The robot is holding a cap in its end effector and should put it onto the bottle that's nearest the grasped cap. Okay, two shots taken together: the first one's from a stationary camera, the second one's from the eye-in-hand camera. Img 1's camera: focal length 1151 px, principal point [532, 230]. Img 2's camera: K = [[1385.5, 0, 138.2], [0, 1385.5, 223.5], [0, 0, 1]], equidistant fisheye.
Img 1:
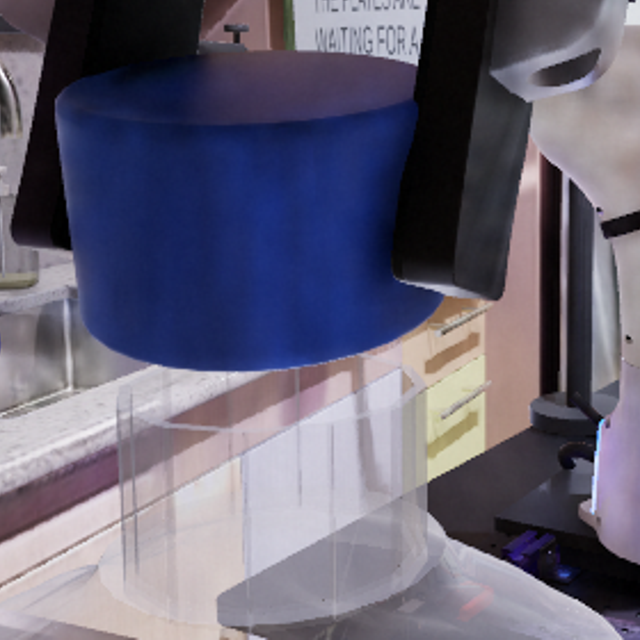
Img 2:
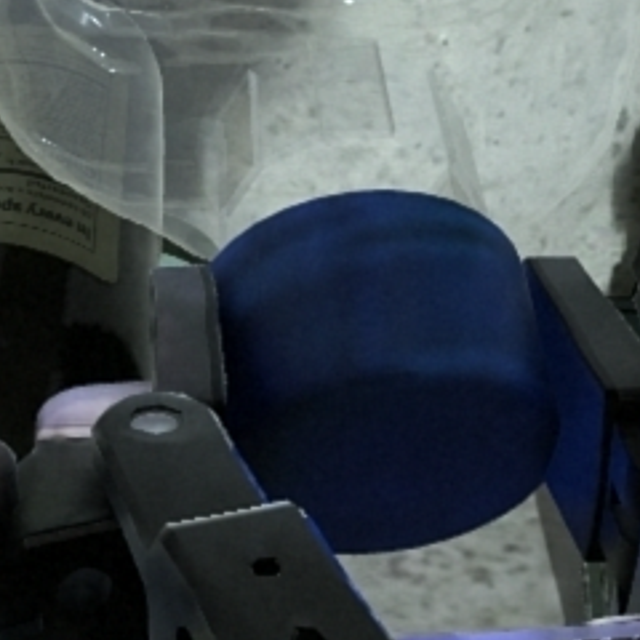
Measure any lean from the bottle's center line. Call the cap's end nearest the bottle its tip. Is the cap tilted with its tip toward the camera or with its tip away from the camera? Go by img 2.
It's tilted 11° with its tip toward the camera.
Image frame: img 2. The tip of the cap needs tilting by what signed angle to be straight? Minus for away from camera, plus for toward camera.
-11°
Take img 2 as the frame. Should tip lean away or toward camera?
away
